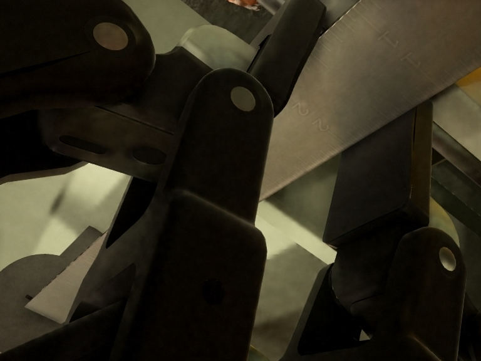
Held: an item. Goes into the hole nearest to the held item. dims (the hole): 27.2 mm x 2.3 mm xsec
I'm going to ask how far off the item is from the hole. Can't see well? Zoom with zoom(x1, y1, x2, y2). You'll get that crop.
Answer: zoom(0, 260, 100, 360)
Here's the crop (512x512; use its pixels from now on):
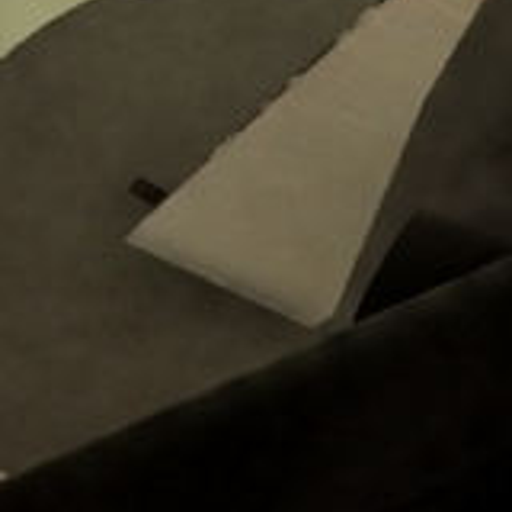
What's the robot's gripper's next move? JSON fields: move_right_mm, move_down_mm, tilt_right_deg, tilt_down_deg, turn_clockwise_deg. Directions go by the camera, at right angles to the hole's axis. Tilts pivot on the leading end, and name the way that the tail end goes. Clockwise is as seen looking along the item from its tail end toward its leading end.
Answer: {"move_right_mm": 0.3, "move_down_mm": -6.6, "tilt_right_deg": -3, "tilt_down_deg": -1, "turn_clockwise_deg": 6}
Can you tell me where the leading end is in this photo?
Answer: [220, 281]
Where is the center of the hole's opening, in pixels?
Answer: [226, 238]
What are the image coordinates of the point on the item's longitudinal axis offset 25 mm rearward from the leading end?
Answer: [272, 242]
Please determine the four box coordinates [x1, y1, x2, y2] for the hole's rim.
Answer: [127, 175, 322, 300]
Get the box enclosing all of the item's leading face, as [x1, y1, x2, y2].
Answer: [121, 231, 316, 329]
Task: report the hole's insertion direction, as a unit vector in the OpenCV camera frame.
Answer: [-0.52, 0.43, 0.73]
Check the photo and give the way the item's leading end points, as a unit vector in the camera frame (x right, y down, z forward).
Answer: [-0.57, 0.40, 0.72]
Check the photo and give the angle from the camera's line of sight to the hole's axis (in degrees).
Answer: 16
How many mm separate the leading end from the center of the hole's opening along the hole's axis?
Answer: 5.4 mm
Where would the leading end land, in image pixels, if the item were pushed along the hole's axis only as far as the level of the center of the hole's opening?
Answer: [212, 289]
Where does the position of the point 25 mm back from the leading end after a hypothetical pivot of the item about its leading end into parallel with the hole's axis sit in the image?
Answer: [262, 236]
